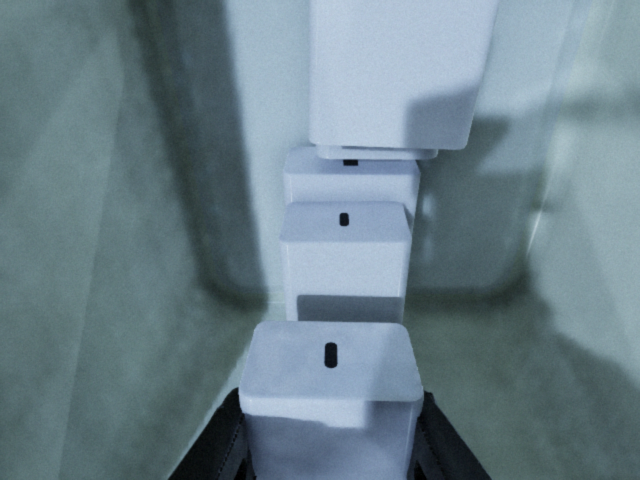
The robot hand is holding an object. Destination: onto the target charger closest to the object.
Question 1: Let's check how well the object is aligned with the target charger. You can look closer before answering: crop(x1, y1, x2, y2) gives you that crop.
crop(150, 100, 530, 480)
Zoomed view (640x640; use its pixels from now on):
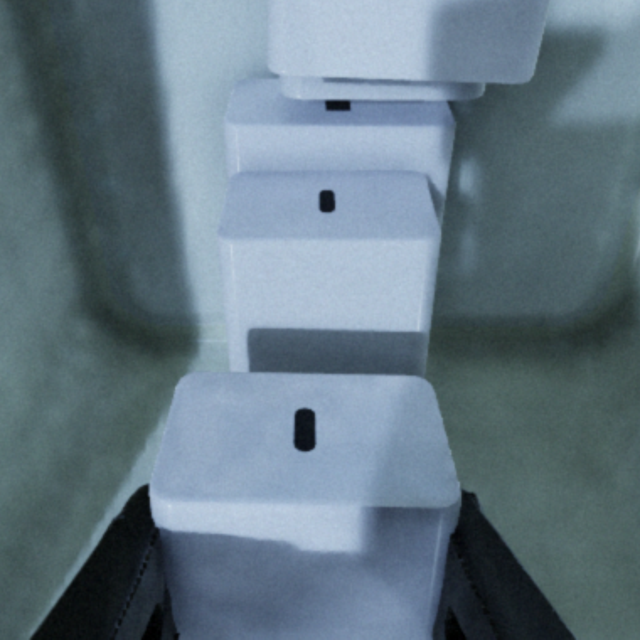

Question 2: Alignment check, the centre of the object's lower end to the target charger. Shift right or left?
Right

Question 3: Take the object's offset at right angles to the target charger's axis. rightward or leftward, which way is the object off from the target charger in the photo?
leftward

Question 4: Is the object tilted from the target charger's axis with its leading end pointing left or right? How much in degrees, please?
Left, 1°

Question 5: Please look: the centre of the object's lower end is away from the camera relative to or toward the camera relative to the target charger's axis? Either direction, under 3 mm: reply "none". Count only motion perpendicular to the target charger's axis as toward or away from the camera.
Away

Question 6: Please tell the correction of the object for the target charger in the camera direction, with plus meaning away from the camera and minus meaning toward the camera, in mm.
-9.8 mm

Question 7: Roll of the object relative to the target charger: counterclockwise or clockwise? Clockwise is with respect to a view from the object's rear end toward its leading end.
Clockwise

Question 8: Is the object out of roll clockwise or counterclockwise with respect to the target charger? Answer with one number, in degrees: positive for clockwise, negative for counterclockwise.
2

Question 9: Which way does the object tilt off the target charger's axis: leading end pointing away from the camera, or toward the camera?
Away

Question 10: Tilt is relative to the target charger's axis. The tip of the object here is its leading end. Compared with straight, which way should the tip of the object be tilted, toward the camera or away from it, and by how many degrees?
Toward the camera, 7°
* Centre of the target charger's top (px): (327, 332)
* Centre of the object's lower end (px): (303, 470)
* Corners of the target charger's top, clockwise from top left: (218, 239), (439, 239), (419, 411), (235, 409)
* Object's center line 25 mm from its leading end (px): (302, 610)
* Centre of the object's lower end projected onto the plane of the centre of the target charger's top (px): (305, 369)
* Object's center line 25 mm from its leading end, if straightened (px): (299, 624)
